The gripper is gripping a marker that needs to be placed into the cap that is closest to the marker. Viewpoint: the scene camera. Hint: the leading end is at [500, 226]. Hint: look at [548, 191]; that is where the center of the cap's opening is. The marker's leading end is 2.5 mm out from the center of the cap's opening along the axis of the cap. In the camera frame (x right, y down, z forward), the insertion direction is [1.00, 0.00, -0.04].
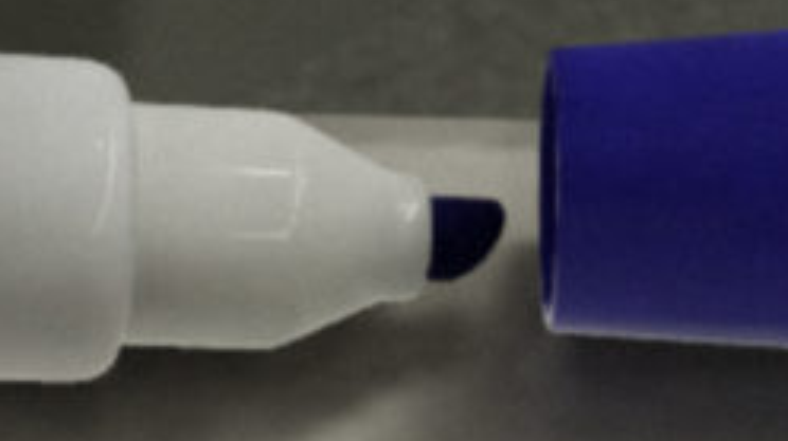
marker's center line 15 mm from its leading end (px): [237, 213]
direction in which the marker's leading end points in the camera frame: [0.98, 0.02, 0.22]
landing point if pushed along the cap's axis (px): [545, 226]
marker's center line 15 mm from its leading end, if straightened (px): [231, 228]
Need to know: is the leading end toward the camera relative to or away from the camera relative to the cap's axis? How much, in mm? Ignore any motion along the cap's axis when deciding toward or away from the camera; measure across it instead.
Unclear from this view: somewhere between 1.0 mm toward and 10.0 mm away. A closer look or another angle would help.
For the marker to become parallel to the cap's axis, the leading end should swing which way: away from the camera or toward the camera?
toward
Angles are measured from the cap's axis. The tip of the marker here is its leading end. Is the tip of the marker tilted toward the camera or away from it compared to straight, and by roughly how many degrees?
Away from the camera, 15°
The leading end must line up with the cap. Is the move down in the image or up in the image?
up
